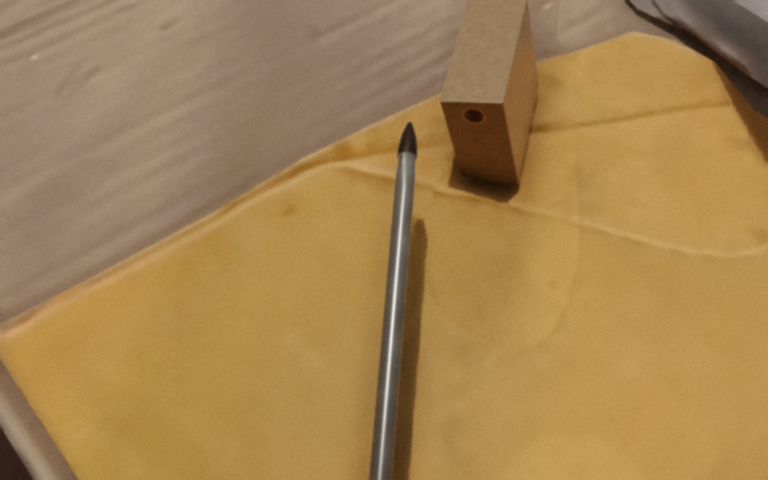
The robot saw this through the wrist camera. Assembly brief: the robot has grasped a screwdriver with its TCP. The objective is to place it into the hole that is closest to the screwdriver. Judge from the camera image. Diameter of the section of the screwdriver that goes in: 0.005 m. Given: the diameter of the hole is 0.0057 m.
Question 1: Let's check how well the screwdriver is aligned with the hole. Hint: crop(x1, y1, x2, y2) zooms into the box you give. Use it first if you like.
crop(330, 0, 560, 230)
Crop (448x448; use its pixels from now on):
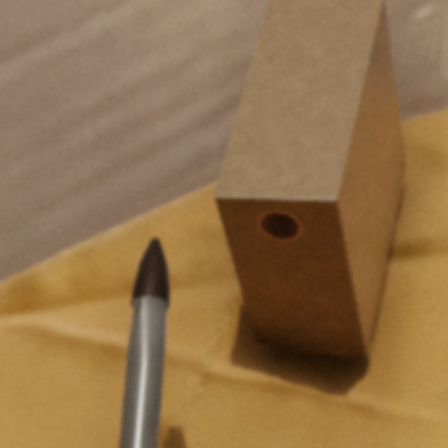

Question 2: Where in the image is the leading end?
[155, 240]

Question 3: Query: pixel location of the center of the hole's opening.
[279, 226]

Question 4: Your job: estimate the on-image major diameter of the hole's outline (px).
40 px

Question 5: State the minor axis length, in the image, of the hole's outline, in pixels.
25 px

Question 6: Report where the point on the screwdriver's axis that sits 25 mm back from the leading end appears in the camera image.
[141, 406]

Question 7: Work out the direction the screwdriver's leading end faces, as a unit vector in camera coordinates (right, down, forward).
[0.08, -0.91, 0.40]

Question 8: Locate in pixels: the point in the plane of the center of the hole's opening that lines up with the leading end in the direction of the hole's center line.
[175, 172]

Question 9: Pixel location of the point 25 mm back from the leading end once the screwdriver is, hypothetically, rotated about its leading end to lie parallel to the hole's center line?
[110, 393]

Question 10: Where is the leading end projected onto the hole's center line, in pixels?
[262, 294]

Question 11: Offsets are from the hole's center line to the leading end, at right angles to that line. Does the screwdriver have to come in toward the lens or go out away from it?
out

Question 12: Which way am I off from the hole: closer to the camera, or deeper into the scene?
Closer to the camera.

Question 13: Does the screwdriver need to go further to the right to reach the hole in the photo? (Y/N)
Y
